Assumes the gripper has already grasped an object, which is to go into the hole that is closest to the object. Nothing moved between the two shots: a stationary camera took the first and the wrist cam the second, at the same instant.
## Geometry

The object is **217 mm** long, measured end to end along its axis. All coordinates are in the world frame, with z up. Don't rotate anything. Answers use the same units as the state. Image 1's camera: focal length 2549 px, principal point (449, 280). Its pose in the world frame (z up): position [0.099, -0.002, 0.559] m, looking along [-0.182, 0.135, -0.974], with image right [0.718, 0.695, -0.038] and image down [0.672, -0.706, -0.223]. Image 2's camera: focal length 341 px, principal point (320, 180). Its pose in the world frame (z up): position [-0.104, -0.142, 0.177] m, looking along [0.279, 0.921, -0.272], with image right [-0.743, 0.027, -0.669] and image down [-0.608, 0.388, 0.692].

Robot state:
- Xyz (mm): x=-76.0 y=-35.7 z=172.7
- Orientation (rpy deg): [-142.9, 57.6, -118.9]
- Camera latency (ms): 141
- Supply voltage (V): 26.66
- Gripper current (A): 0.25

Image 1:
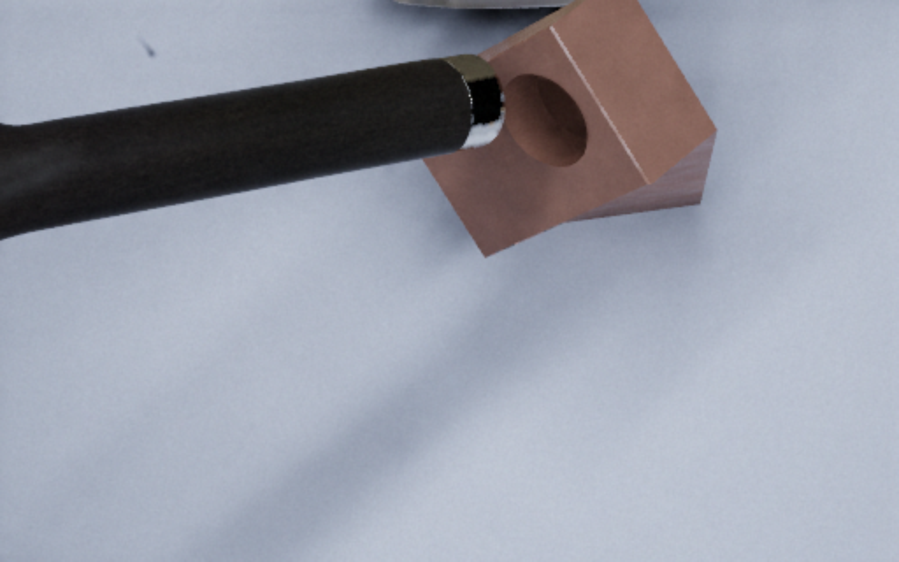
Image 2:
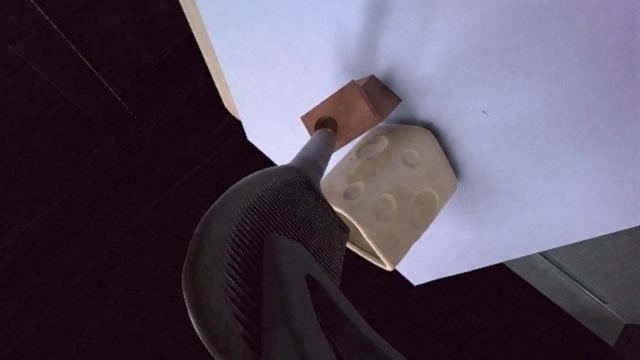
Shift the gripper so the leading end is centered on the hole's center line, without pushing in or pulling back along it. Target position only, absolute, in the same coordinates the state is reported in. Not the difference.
x=-66.1 y=-38.9 z=167.6
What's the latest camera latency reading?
141 ms
